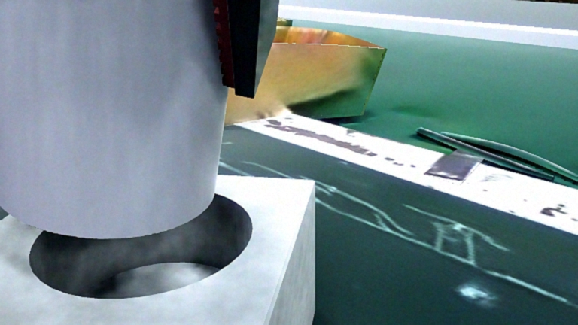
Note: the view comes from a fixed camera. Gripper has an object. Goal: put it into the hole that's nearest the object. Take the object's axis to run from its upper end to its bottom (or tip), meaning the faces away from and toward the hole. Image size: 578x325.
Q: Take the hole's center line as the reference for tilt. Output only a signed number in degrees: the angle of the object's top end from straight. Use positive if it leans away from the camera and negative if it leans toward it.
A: -5.1

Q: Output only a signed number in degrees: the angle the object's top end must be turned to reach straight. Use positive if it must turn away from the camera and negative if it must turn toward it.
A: 5.1

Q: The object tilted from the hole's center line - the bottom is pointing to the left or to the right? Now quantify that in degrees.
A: 9.2° left

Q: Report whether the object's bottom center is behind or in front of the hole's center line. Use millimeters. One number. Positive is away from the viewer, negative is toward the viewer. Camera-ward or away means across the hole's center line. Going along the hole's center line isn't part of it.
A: +8.4

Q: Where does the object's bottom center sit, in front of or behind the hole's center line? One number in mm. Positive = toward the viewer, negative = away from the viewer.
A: -8.4

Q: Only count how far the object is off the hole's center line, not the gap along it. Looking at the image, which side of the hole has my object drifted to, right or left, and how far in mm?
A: Left, 6.9 mm

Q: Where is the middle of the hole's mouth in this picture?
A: [145, 233]

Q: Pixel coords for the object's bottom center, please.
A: [110, 182]

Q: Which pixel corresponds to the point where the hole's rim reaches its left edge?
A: [29, 253]

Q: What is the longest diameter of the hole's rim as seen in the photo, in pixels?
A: 226

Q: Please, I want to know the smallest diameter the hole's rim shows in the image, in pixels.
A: 105

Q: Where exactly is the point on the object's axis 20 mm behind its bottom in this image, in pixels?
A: [113, 112]

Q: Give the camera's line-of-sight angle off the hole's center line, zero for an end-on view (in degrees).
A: 61.5

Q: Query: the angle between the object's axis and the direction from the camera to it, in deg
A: 62.3

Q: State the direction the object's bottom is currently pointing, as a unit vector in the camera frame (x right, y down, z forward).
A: [-0.16, 0.90, 0.40]

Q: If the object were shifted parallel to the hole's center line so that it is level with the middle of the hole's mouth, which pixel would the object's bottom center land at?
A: [117, 223]
